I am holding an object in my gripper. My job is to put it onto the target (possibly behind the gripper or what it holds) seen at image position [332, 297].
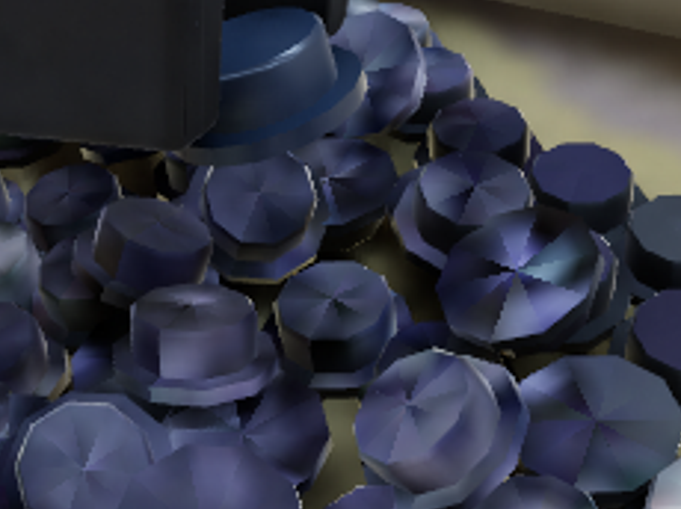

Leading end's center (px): (267,110)
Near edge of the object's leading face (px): (270,159)
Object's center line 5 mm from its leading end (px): (244,39)
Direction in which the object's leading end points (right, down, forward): [0.16, 0.81, 0.56]
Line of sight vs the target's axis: 45 degrees
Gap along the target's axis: 22.6 mm
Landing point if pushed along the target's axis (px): (310,351)
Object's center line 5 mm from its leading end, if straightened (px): (257,43)

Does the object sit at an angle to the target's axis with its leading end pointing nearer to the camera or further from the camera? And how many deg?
9 degrees nearer

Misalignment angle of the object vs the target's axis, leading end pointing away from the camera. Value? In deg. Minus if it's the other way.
-9

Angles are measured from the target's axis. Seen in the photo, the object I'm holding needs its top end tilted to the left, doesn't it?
No

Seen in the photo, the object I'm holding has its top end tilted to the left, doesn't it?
Yes

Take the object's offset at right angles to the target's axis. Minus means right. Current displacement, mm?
2.5 mm

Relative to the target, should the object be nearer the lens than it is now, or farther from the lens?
Farther
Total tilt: 13 degrees
